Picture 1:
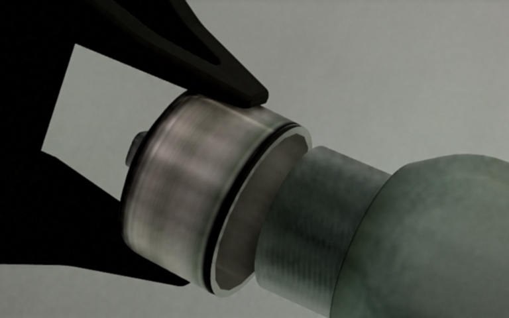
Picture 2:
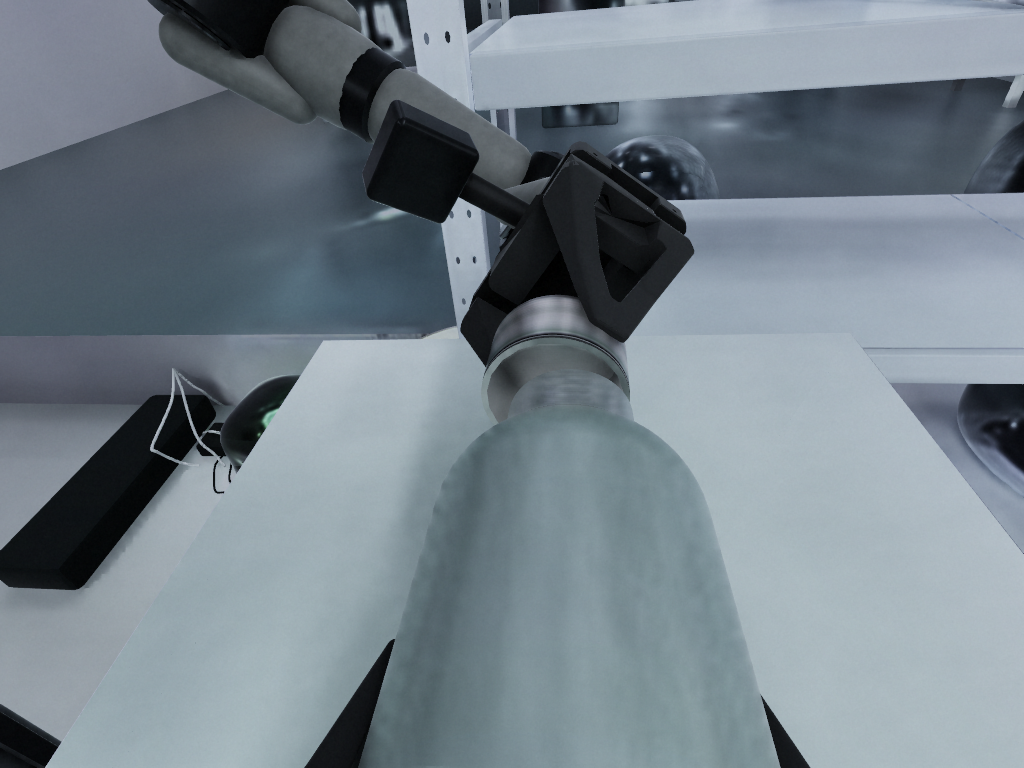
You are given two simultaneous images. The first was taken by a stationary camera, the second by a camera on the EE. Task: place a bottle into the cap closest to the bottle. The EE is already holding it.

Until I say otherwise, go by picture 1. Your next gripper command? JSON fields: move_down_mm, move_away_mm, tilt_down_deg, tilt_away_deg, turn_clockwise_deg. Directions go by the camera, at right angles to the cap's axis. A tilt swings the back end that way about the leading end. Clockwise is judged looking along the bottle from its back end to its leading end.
{"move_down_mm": 2.7, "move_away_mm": -6.1, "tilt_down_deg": 3, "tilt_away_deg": 3, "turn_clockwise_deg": 0}
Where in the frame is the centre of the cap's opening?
[262, 212]
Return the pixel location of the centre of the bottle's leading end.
[294, 217]
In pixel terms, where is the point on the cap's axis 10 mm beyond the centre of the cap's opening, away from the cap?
[293, 228]
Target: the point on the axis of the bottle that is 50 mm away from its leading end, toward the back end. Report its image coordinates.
[459, 289]
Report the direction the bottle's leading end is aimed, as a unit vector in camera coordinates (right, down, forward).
[-0.85, -0.37, 0.37]
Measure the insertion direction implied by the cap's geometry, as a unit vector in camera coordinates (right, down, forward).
[-0.84, -0.43, 0.32]
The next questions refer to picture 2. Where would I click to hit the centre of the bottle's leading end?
[569, 421]
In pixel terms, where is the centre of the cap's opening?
[554, 399]
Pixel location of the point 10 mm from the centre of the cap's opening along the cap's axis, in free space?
[552, 419]
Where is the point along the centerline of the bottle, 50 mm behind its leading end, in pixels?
[568, 540]
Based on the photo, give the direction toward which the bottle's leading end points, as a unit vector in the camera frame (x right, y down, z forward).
[0.10, -0.56, 0.82]
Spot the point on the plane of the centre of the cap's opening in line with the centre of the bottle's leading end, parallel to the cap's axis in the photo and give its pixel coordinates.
[570, 407]
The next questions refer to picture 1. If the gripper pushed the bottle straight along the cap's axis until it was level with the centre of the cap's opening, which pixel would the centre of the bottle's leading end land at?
[273, 206]
